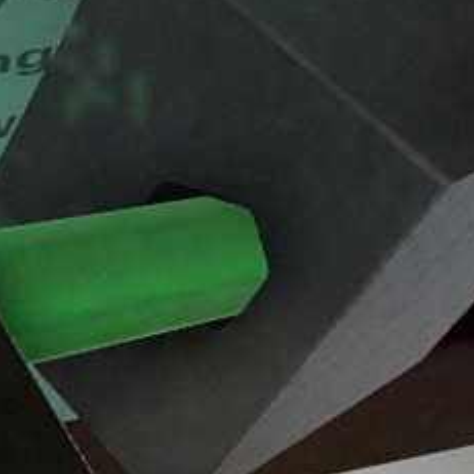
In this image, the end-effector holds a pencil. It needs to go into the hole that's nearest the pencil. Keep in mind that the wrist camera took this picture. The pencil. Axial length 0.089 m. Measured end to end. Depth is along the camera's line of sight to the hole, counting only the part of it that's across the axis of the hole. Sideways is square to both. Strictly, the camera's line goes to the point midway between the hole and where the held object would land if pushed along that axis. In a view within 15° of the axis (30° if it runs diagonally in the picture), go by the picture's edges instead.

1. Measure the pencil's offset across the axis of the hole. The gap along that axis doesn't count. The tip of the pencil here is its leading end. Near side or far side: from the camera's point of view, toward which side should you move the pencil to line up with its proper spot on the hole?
Far side

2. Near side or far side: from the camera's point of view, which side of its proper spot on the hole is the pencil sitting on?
Near side

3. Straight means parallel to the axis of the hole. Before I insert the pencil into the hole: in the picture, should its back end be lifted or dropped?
Dropped

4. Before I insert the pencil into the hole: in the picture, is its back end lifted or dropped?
Lifted

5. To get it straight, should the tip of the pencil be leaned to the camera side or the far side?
Lean it 4.6° to the far side.
